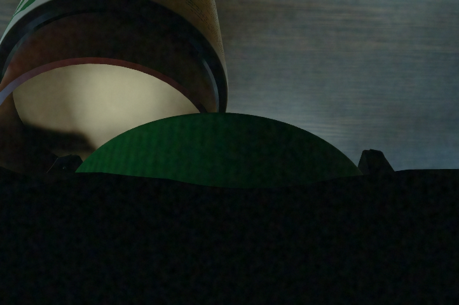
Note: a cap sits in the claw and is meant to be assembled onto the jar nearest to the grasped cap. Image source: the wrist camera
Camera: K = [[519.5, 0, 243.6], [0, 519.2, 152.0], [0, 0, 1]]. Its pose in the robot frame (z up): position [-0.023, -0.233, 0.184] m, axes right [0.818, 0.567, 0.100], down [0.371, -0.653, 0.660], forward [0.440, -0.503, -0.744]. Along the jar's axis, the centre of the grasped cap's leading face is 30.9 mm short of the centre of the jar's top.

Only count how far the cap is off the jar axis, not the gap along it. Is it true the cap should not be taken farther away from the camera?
No
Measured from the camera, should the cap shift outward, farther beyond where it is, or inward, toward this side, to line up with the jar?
Outward
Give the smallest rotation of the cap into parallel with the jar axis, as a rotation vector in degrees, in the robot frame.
[-2, 5, 0]
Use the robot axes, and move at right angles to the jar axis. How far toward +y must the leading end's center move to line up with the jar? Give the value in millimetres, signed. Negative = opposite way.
-16.8
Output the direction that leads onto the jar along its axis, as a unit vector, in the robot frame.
[0.00, 0.00, -1.00]
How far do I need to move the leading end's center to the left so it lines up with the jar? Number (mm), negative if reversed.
27.1
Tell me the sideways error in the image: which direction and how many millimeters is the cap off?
Right, 27.1 mm
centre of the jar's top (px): (106, 156)
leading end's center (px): (220, 238)
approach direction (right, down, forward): [-0.10, -0.66, 0.74]
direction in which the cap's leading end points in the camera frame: [-0.01, -0.65, 0.76]
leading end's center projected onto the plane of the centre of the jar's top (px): (212, 145)
